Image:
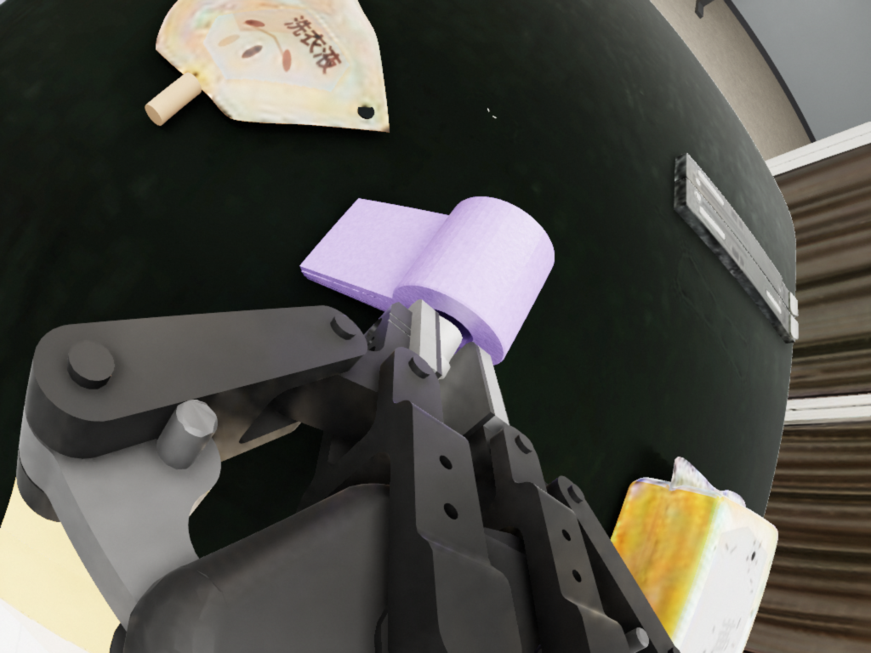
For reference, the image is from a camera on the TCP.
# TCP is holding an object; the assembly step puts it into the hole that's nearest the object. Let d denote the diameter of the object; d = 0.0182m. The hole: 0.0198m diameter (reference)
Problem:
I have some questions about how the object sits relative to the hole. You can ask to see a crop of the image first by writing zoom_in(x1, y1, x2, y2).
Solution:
zoom_in(390, 260, 500, 370)
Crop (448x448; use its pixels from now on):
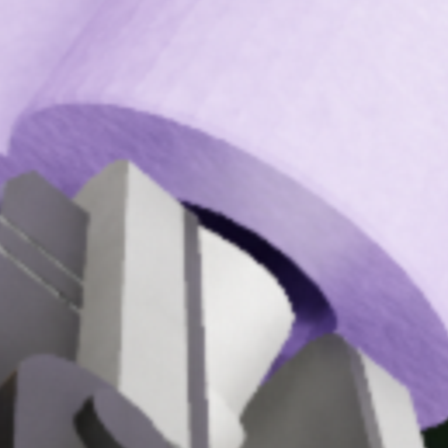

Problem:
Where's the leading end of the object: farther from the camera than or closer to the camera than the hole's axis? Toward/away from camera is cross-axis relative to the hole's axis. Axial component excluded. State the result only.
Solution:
closer

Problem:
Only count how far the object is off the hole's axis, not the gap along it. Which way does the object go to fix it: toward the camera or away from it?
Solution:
Away from the camera, 1 mm.

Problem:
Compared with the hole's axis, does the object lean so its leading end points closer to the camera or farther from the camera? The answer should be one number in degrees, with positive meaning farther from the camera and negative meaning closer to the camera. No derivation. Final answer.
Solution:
-2

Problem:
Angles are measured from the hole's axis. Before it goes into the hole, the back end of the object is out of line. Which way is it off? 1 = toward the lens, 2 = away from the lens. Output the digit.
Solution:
2

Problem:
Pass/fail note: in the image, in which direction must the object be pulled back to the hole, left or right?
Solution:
Right

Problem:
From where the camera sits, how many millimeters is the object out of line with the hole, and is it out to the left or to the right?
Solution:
1 mm, to the left
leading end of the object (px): [212, 272]
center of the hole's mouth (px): [227, 279]
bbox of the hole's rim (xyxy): [118, 197, 340, 357]
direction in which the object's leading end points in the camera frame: [0.50, -0.78, 0.37]
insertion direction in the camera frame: [0.50, -0.77, 0.40]

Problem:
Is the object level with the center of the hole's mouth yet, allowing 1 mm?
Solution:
yes
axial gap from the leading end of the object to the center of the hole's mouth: 1 mm
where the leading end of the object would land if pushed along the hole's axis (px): [216, 265]
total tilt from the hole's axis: 2°
